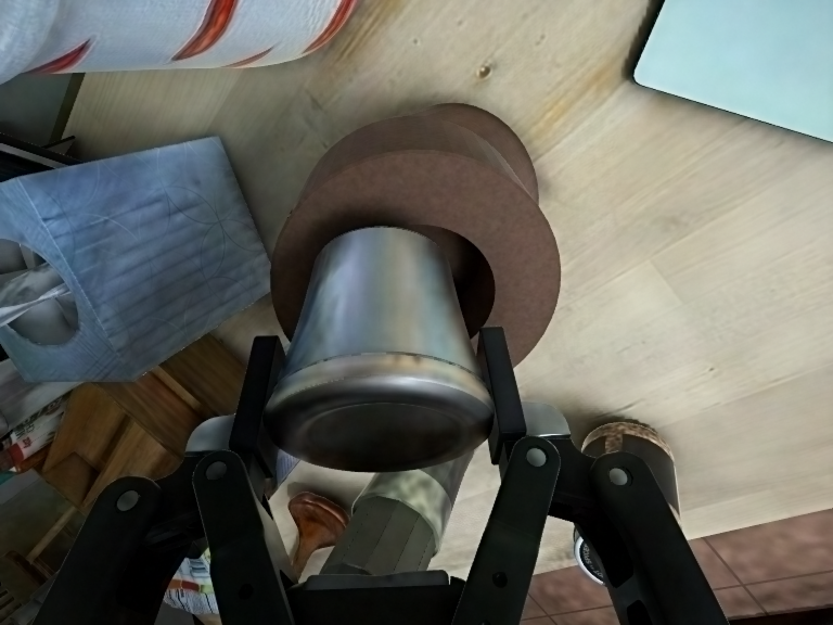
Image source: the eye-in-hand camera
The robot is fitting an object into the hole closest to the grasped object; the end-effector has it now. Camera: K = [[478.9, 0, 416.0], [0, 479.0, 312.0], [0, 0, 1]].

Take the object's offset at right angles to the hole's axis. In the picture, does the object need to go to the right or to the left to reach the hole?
It needs to go to the right.
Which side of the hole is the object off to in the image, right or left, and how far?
Left, 12.8 mm
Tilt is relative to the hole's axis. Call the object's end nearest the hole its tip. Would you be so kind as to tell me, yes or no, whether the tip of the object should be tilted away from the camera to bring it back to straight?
Yes
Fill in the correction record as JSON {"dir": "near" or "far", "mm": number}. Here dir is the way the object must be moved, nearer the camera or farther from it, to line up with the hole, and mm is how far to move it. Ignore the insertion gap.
{"dir": "far", "mm": 16.7}
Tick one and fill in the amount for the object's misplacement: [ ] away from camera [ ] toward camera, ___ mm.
Toward camera, 16.7 mm
